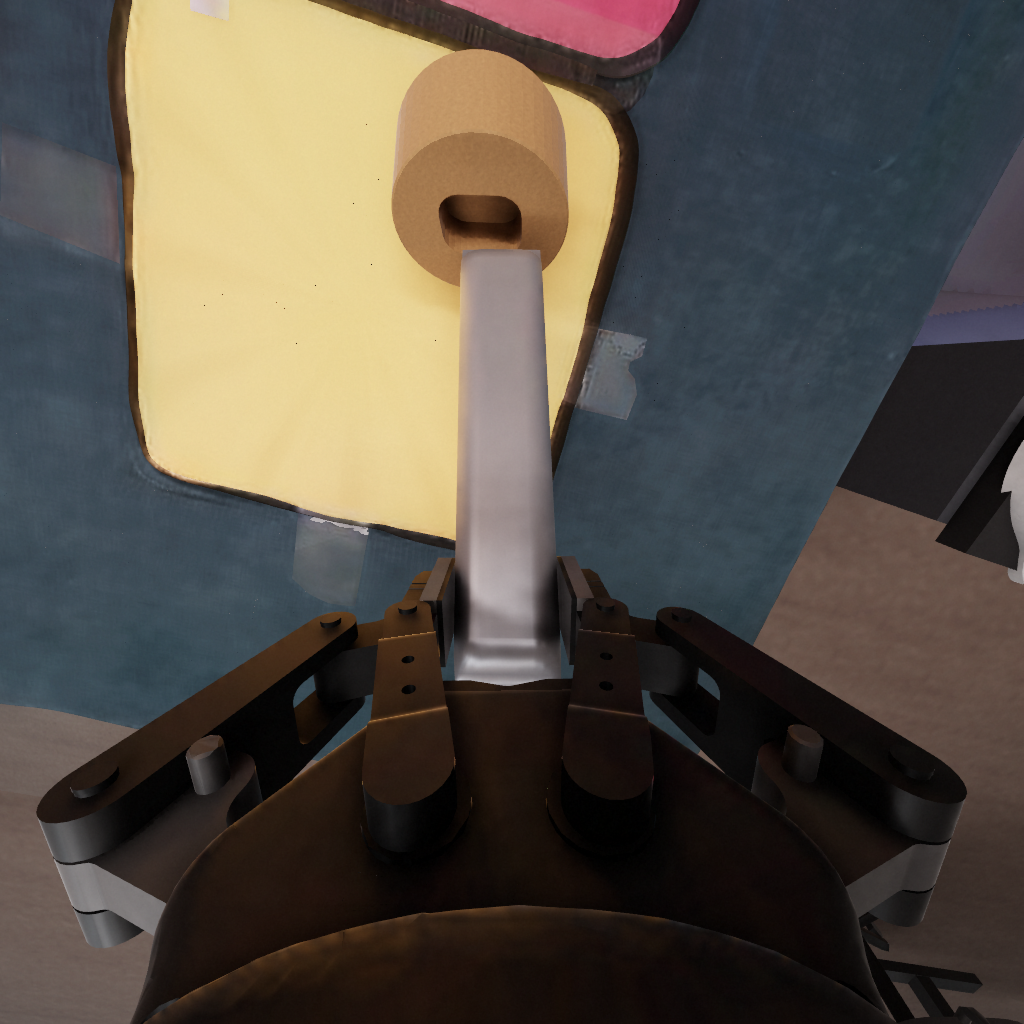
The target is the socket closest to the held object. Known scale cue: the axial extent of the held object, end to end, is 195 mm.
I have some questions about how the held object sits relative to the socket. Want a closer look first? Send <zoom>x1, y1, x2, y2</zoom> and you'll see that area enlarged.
<zoom>300, 120, 680, 500</zoom>
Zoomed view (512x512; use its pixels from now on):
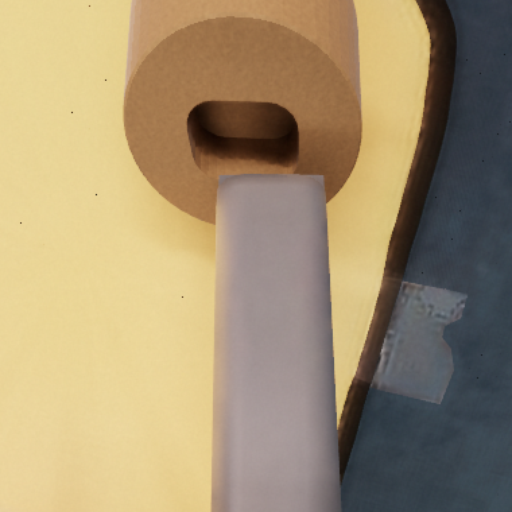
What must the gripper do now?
Tilt the held object's rear end 3 degrees further from the camera, pivoting on its leading end. Move the held object 10 mm to the left and 1 mm nearer to the camera. Then guide it straight in.
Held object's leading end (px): [271, 174]
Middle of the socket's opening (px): [244, 144]
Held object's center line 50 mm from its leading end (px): [273, 297]
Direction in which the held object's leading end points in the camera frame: [-0.02, -0.96, 0.26]
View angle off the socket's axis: 43 degrees
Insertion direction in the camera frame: [0.00, -0.98, 0.22]
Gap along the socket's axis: 11 mm
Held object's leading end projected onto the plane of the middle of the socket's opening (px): [271, 148]
